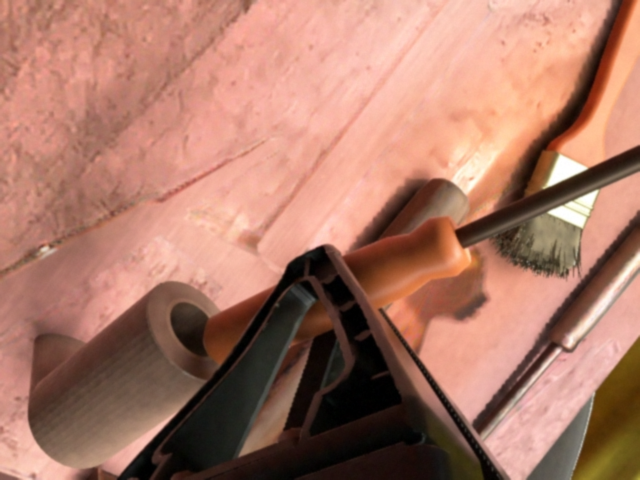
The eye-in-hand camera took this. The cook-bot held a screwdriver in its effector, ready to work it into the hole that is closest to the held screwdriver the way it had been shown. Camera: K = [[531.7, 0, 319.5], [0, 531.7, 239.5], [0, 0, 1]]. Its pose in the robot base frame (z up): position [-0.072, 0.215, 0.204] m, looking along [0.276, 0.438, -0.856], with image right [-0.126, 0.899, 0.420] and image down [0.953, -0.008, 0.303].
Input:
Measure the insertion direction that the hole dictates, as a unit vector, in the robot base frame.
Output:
[0.73, -0.54, -0.43]
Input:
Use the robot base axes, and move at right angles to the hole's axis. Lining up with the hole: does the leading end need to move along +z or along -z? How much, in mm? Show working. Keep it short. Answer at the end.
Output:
Move down in the image ≈ -7.2 mm, along [0.68, 0.52, 0.51]
Move farther from the camera ≈ 0.9 mm, along [0.05, 0.66, -0.75]
z: -7.2 × 0.51 + 0.9 × -0.75 = -4.3 mm
Answer: 4.3 mm -z
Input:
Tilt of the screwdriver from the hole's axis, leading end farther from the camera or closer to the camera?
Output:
Farther
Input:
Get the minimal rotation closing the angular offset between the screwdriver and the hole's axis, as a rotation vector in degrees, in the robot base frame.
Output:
[-3, -9, 5]
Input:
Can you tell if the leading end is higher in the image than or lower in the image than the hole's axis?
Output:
Lower
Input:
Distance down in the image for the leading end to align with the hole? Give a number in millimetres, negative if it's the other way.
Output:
-7.2
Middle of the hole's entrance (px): (195, 328)
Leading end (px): (214, 345)
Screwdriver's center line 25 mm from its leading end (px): (282, 315)
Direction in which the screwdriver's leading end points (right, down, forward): [-0.82, 0.40, 0.40]
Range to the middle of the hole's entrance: 16.2 cm
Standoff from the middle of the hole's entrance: 2.5 mm
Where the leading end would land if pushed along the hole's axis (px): (208, 349)
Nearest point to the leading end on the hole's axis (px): (200, 324)
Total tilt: 11 deg
